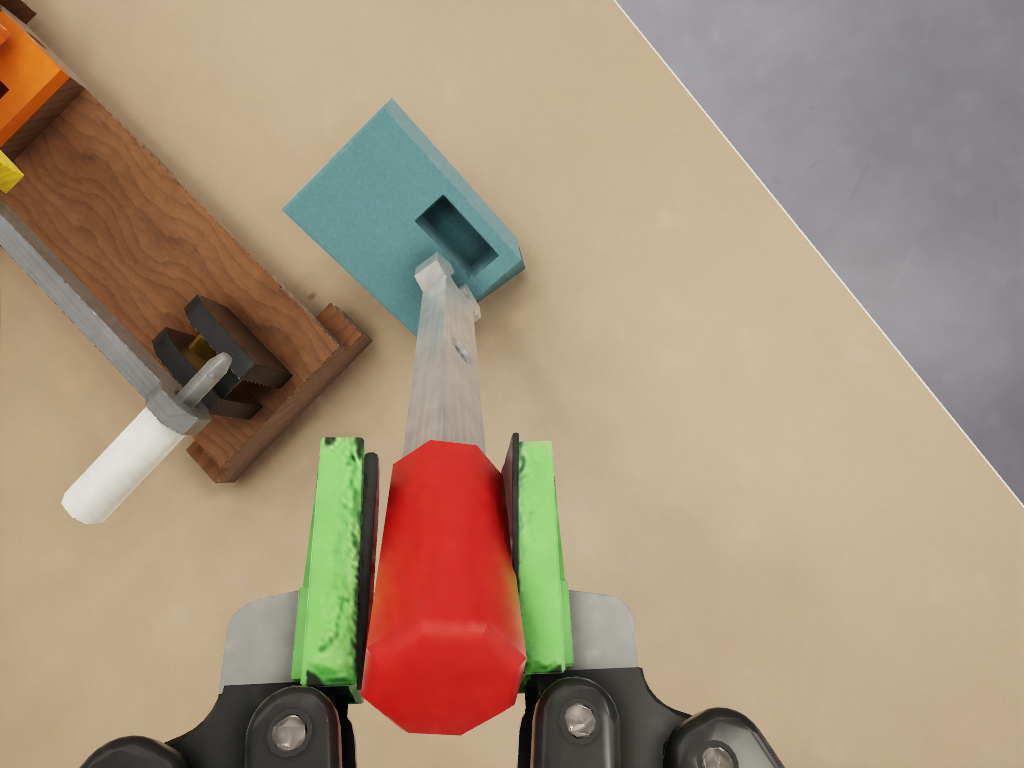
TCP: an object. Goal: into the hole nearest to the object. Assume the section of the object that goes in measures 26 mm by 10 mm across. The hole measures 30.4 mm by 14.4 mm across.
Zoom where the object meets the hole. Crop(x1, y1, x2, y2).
crop(320, 170, 640, 490)
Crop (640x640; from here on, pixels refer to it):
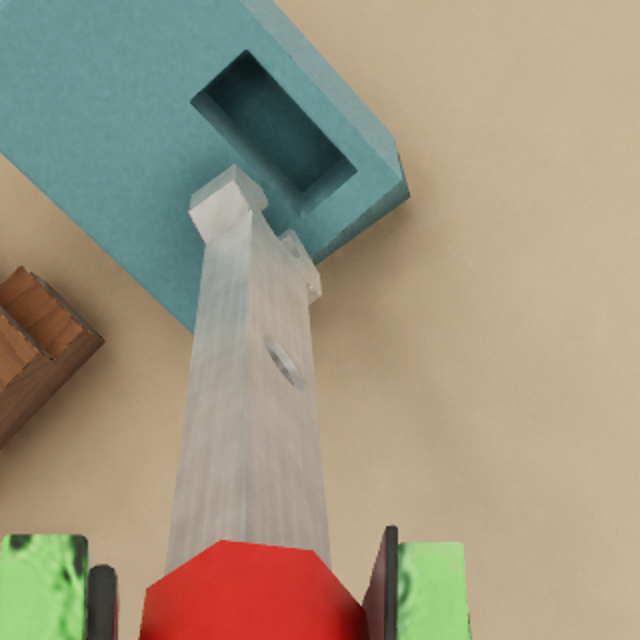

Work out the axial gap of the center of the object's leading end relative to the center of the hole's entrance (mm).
4

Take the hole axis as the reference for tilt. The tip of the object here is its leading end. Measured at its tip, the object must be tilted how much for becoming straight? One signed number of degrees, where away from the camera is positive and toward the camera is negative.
-4°

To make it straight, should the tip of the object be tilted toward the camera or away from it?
The tip should be tilted 4° toward the camera.

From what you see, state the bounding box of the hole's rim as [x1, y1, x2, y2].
[188, 48, 358, 219]

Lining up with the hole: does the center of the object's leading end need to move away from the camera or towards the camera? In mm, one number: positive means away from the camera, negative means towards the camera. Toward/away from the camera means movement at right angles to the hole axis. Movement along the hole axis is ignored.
-16

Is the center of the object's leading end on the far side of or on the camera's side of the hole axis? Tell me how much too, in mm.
16 mm to the far side

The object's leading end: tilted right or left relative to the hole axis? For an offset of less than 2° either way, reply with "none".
none

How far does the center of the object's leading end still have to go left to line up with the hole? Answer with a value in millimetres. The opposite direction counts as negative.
-2

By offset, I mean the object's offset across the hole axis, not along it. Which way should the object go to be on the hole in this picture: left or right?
right

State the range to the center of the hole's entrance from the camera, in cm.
25.5 cm

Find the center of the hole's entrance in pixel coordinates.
[275, 136]

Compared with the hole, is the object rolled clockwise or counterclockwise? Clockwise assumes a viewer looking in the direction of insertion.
clockwise

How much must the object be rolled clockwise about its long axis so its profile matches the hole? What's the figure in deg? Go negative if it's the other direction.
-6

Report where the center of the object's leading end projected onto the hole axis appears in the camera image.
[274, 143]

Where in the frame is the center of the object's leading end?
[256, 224]

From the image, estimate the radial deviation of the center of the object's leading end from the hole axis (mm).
16
